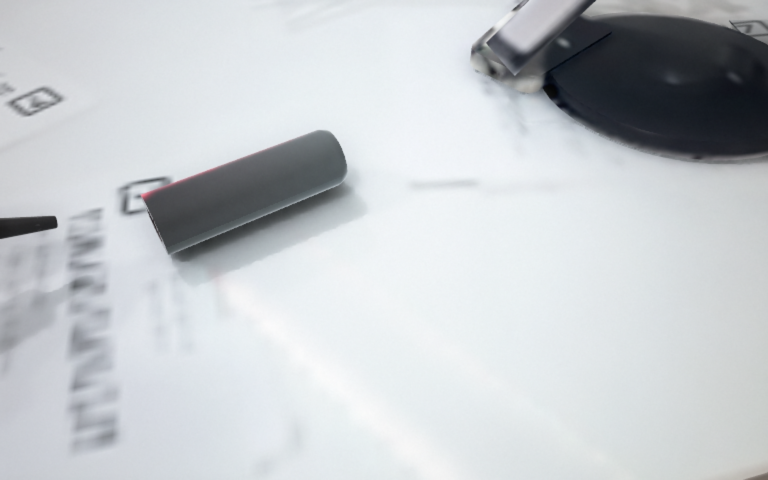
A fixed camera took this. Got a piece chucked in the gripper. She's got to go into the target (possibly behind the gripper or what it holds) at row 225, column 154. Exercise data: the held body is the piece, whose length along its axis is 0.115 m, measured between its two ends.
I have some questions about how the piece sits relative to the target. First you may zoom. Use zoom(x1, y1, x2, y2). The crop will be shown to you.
zoom(0, 70, 220, 290)
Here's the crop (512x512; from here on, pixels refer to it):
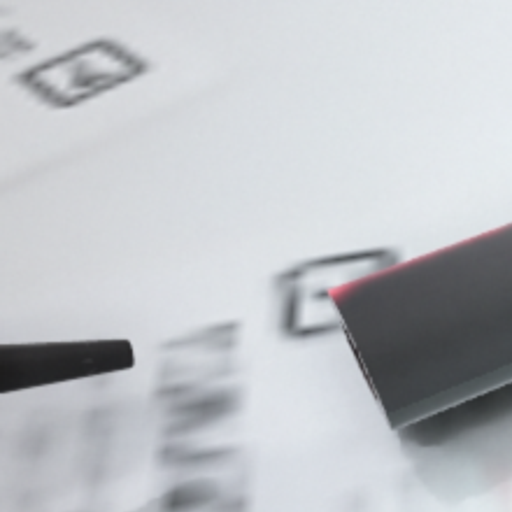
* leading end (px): (132, 353)
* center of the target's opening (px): (359, 361)
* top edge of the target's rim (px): (340, 319)
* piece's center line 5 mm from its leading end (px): (72, 360)
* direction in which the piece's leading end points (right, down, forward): [0.80, -0.15, 0.58]
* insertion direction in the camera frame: [0.84, -0.40, 0.37]
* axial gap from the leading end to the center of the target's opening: 18 mm
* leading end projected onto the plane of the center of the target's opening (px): (322, 283)
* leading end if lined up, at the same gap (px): (168, 436)
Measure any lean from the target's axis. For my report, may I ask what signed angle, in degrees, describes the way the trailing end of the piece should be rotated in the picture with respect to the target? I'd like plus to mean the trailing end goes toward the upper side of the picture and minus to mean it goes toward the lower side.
-14°
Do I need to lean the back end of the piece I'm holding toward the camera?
No.
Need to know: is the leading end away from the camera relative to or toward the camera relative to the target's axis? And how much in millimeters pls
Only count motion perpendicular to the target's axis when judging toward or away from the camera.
Can't tell exactly from this view: probably between 2 mm toward and 18 mm away. A closer look or another angle would help.
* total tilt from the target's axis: 19 degrees
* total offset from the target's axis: 10 mm
